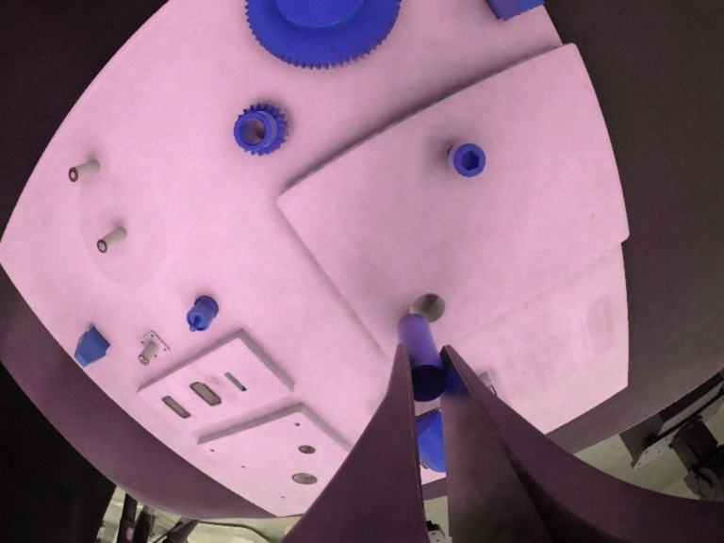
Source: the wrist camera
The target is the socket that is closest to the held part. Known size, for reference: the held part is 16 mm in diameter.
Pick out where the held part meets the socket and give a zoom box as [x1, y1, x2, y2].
[330, 260, 550, 480]
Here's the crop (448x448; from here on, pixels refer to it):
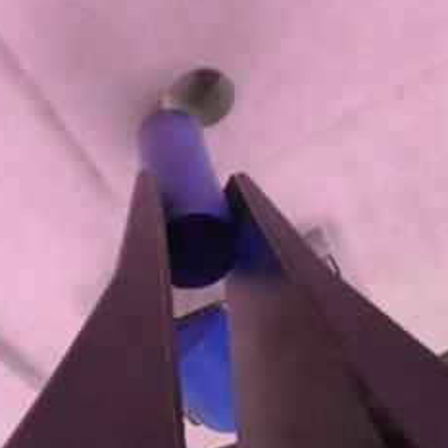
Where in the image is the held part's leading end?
(168, 139)
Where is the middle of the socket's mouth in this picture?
(199, 99)
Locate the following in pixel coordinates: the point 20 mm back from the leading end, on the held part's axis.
(178, 177)
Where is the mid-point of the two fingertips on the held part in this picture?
(185, 181)
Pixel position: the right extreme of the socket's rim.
(233, 89)
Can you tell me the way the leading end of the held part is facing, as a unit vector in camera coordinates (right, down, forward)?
[0.05, -0.24, 0.97]
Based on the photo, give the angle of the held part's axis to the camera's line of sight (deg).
25 degrees
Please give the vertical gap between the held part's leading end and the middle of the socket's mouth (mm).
4.9 mm
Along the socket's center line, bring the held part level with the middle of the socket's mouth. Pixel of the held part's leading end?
(166, 127)
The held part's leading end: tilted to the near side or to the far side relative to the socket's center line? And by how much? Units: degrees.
Far side, 13 degrees
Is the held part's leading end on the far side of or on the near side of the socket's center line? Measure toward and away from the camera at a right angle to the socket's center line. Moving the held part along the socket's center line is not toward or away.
Far side
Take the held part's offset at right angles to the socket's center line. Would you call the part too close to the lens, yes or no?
No
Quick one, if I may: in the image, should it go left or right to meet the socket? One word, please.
right
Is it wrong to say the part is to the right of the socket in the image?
Yes
